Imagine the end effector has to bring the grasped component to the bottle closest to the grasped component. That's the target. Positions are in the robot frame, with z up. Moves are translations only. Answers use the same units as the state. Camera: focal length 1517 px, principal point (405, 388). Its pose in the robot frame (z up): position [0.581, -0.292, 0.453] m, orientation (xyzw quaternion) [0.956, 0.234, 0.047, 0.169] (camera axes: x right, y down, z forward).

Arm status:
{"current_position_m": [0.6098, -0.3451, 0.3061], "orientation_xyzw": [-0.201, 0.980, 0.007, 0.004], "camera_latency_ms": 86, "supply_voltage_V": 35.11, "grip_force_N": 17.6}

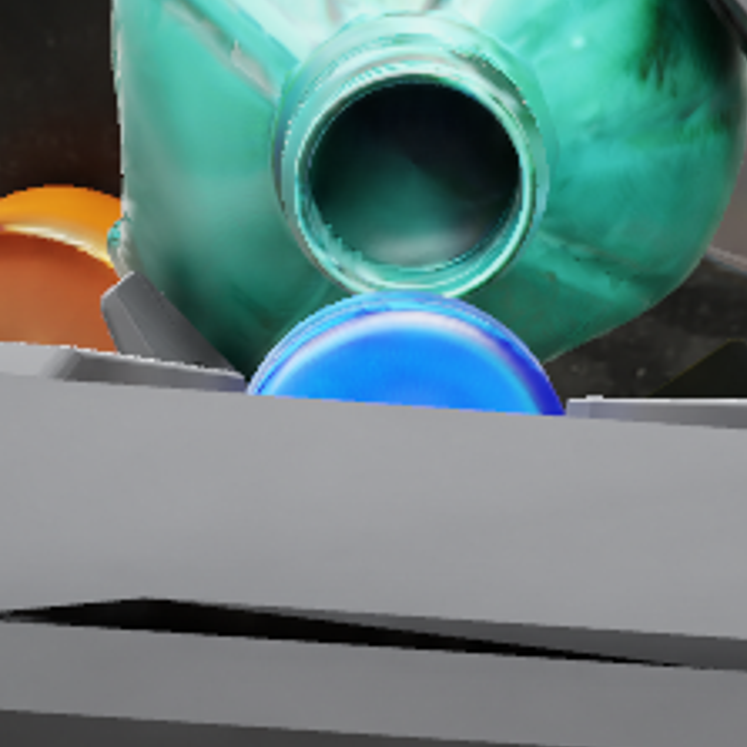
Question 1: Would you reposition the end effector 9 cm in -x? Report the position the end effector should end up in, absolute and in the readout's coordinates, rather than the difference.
[0.5198, -0.3451, 0.3061]

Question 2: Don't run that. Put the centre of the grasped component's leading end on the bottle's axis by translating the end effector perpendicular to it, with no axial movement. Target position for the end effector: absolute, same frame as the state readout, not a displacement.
[0.6001, -0.3225, 0.3061]
